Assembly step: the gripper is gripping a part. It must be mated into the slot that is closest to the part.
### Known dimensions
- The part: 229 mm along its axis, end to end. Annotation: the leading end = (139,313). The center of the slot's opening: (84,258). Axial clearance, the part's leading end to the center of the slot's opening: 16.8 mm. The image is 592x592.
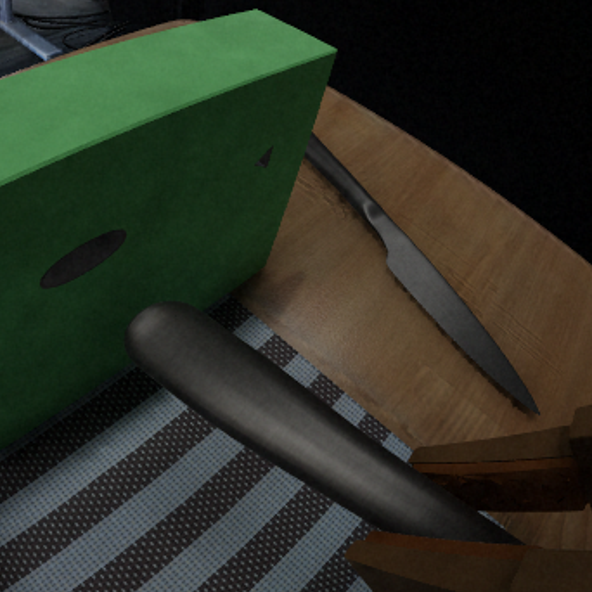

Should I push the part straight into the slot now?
Not yet. Tilt the part's tail end 6 degrees left and 5 degrees away from the camera, pivoting on its leading end. Shift the part 6 mm toward the camera. Then guide it straight in.
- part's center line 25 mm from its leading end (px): (225,379)
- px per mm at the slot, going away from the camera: 2.4
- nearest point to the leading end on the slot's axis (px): (131,306)
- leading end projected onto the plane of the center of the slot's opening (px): (94,267)
